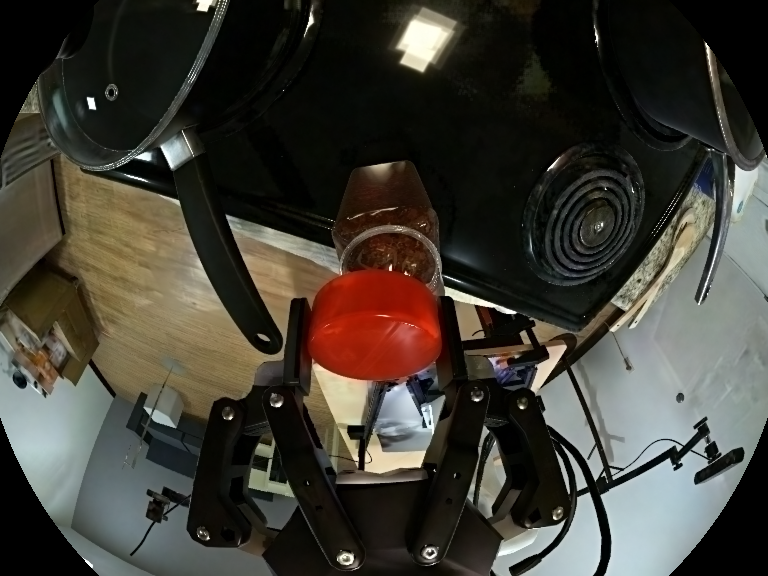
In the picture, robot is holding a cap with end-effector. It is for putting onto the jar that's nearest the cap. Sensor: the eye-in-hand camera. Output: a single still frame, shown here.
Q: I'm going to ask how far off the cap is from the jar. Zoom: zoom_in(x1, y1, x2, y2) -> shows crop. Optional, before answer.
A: zoom_in(230, 140, 490, 400)
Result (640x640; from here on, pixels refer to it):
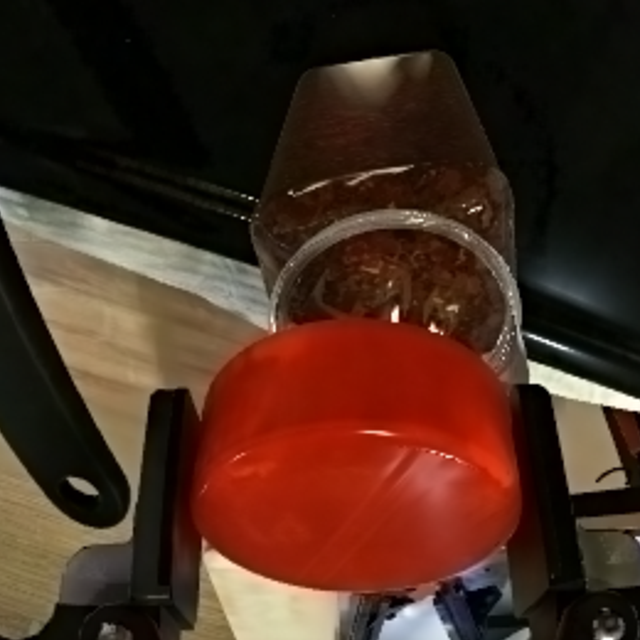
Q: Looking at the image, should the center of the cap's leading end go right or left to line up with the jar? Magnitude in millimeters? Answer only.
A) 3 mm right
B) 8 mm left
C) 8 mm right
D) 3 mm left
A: C
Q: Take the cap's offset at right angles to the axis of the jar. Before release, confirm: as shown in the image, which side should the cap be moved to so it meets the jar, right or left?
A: Right
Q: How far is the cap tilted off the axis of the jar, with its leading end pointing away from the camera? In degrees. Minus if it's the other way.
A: -8.3
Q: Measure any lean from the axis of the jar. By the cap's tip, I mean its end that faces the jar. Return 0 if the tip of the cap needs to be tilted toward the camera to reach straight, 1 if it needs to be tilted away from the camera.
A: 1
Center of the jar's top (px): [398, 393]
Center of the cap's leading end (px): [355, 426]
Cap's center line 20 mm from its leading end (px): [355, 522]
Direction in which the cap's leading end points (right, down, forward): [-0.02, -0.74, 0.67]
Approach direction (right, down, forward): [-0.01, -0.64, 0.77]
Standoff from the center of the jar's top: 7 mm
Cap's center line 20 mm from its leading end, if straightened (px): [354, 512]
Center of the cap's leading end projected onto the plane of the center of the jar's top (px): [356, 400]
